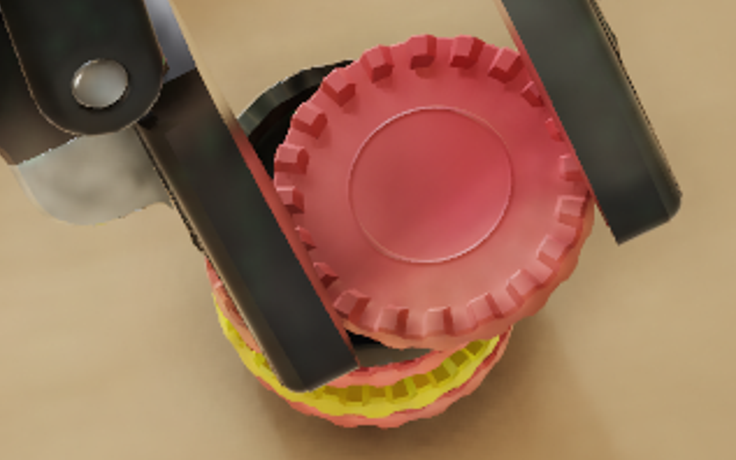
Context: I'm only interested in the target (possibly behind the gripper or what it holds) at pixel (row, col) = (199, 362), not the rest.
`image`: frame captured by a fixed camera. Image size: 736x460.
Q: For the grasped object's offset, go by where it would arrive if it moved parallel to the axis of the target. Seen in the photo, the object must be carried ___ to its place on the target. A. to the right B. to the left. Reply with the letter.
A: B

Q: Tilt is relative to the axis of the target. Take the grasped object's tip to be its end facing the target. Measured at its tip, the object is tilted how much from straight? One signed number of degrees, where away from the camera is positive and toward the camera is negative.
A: +2°

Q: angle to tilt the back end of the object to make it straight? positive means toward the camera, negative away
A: -2°

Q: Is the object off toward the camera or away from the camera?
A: toward the camera

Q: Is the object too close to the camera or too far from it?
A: Too close

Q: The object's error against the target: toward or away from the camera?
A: Toward

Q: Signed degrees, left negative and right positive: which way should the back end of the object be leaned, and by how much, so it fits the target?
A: +12°
